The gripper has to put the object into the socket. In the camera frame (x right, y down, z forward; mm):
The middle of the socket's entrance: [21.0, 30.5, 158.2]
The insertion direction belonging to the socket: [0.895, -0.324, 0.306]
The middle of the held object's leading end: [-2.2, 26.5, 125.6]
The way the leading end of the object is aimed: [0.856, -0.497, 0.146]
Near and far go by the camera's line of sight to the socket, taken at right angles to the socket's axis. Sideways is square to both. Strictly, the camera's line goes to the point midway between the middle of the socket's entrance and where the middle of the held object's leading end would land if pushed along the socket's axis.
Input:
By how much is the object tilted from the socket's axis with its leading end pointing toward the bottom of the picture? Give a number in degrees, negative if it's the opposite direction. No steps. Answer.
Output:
-8
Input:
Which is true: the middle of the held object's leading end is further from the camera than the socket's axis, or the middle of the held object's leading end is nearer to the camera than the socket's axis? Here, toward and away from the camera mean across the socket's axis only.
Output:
nearer
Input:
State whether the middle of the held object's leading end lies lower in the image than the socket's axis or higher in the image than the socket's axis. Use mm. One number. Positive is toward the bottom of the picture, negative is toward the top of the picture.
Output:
-6.0
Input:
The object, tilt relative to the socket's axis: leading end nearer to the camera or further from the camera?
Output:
nearer
